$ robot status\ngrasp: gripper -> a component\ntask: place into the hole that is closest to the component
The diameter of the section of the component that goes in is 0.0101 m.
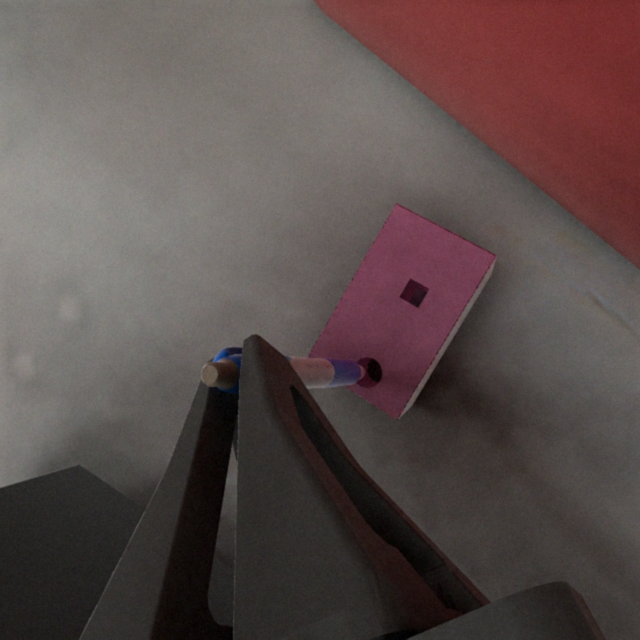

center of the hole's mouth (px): [367, 372]
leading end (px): [361, 372]
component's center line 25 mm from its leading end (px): [346, 372]
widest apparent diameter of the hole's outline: 31 px
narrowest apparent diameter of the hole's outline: 30 px
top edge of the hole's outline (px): [367, 357]
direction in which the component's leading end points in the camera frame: [0.30, 0.09, 0.95]
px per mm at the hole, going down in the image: 2.2
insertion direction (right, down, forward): [0.27, 0.05, 0.96]
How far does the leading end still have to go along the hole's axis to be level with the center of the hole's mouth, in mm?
Can't tell exactly when looking along the axis: roughly 0 to 7 mm. A side view would help.
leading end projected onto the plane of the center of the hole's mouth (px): [362, 371]
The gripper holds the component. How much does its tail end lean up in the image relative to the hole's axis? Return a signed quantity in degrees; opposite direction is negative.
3
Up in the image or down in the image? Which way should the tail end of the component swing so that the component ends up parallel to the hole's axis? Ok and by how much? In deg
3° down
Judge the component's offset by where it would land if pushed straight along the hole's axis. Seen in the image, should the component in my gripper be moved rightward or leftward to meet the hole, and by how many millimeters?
Rightward, 2.2 mm
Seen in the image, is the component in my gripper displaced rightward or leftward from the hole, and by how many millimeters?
Leftward, 2.2 mm
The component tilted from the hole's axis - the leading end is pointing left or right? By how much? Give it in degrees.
2° right
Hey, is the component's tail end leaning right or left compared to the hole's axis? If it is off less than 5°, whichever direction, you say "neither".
neither
